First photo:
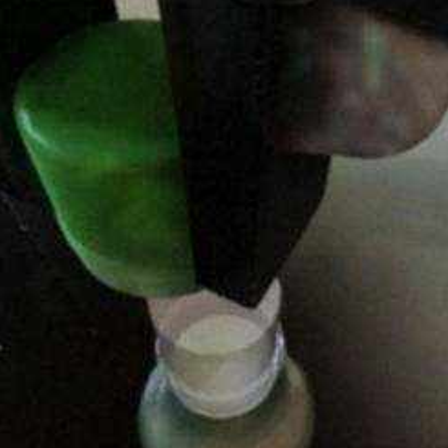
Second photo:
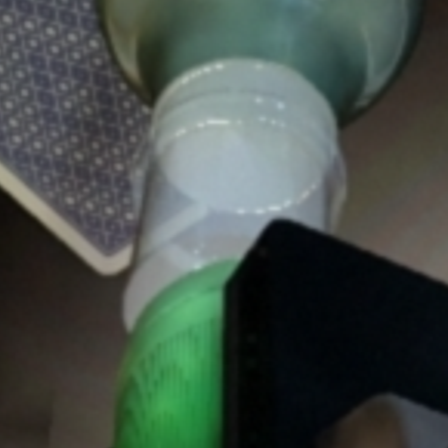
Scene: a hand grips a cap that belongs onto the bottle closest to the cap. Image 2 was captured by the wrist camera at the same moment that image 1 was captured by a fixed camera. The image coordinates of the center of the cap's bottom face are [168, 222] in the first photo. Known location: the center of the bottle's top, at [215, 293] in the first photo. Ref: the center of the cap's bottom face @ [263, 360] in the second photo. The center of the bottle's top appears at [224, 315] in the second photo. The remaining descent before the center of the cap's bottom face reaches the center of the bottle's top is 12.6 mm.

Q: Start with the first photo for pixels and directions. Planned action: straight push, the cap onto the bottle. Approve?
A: No. Tilt the cap's tail end 3° toward the camera, pivoting on its leading end. Shift the cap 5 mm right and 6 mm toward the camera. Then push it straight on.
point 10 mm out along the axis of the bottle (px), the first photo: [211, 259]
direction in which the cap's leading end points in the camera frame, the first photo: [-0.09, 0.53, 0.84]
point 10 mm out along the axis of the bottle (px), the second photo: [217, 386]
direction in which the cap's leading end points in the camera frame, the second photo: [-0.05, -0.52, 0.85]
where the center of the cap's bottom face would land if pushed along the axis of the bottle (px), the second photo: [269, 271]
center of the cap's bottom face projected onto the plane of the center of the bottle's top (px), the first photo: [178, 268]
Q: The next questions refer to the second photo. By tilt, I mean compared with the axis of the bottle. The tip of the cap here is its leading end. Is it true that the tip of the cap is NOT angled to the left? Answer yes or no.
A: no
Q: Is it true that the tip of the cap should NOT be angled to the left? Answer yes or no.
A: yes
